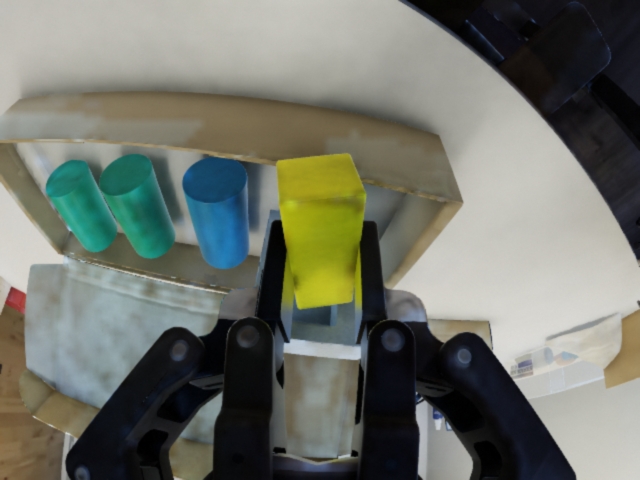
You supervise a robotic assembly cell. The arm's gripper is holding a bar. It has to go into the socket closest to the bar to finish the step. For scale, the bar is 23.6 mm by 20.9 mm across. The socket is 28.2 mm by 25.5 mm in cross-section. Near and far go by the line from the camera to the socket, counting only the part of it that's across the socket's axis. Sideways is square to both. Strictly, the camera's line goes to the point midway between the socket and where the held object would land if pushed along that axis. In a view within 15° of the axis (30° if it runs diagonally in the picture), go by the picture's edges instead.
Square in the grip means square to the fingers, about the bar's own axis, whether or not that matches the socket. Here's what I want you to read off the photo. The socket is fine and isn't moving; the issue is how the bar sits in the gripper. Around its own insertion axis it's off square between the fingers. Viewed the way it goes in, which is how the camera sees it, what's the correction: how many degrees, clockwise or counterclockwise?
11 degrees clockwise
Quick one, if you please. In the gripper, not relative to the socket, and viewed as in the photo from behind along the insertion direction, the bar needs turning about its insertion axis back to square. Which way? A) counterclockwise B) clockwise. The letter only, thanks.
B
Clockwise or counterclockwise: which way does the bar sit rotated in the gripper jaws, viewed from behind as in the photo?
Counterclockwise
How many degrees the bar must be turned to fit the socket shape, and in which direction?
12° clockwise
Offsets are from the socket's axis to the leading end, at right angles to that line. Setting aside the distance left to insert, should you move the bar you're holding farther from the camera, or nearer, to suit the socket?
Nearer
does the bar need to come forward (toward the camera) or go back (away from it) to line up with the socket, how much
forward, 2 mm
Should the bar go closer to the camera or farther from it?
Closer
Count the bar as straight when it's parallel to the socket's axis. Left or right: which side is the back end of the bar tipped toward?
Left
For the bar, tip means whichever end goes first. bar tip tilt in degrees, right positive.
13
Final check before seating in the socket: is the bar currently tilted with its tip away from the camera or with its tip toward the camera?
It is tilted with its tip 2° toward the camera.
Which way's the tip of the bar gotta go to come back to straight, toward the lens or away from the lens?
Away
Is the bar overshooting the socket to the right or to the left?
right
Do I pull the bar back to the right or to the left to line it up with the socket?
left
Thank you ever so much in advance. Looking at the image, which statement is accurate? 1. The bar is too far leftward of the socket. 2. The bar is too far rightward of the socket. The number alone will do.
2
